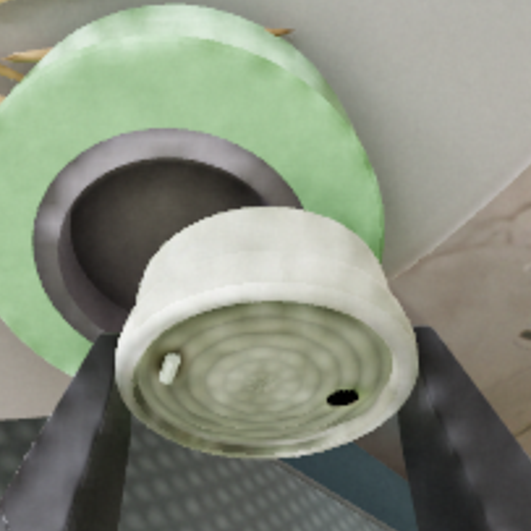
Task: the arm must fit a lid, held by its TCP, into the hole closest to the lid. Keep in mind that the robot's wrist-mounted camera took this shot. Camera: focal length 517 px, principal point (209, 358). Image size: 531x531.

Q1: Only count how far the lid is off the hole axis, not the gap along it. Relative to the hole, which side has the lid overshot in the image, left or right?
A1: Right
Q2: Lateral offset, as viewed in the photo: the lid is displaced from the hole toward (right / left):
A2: Right
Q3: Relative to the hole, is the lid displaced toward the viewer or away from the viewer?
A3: Toward the viewer
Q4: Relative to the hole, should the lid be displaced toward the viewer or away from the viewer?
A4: Away from the viewer
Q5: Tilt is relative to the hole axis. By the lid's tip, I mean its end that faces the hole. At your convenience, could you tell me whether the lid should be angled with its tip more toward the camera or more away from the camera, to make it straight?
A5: Away
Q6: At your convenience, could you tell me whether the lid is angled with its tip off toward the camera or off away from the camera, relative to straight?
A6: Toward
